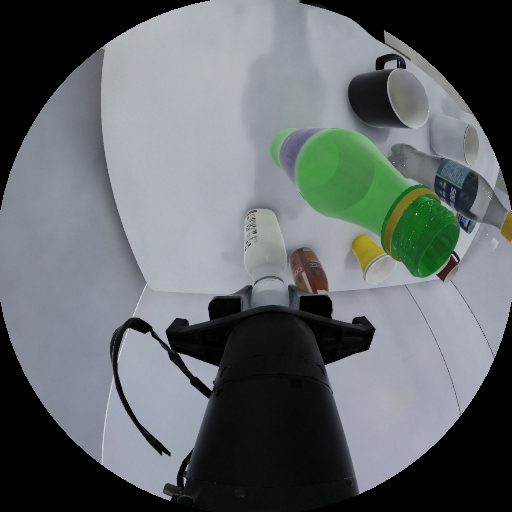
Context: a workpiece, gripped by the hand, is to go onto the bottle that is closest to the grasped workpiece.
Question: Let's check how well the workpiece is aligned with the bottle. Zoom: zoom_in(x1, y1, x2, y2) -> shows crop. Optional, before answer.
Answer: zoom_in(230, 240, 330, 340)
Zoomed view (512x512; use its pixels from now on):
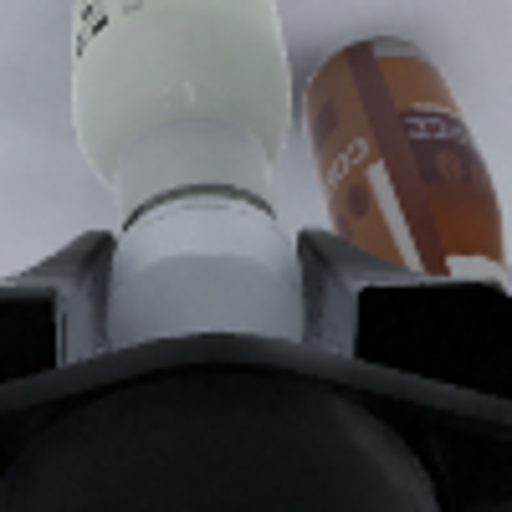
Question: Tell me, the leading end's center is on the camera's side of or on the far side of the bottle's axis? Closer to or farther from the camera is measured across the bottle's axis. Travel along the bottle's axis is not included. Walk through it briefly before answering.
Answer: Leading end at (205, 276), bottle at (200, 239)
Gap along the axis ≈ 7.1 mm
Pushed straight on, it lands at (202, 250)
Its miss has a component of 11.4 px away from the camera
Scale that way ≈ 3.08 px/mm
Offset = 11.4 / 3.08 = 3.7 mm
So: Far side
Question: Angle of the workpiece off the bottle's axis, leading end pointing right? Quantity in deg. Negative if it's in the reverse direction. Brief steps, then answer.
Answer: Leading end at (205, 276)
10 mm back along its center line: (205, 306)
If it were straight, that would be at (210, 316)
The difference has a component of 3.5 px left
At about 5.1 px/mm, that's 3.5 / 5.1 = 0.7 mm
Its tail end leans asin(0.7 / 10) = 4° that way, so its leading end points right
So: 4
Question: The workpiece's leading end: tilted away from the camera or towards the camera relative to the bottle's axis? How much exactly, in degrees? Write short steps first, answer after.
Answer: Leading end at (205, 276)
10 mm back along its center line: (205, 306)
If it were straight, that would be at (210, 316)
The difference has a component of 8.0 px towards the camera
At about 2.96 px/mm, that's 8.0 / 2.96 = 2.7 mm
Its tail end leans asin(2.7 / 10) = 16° that way, so its leading end points away from the camera
So: Away, 16 degrees
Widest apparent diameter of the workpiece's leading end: 189 px
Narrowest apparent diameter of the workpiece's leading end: 151 px
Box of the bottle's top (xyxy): [118, 182, 279, 288]
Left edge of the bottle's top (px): (119, 249)
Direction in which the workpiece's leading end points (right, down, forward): [0.06, -0.41, 0.91]
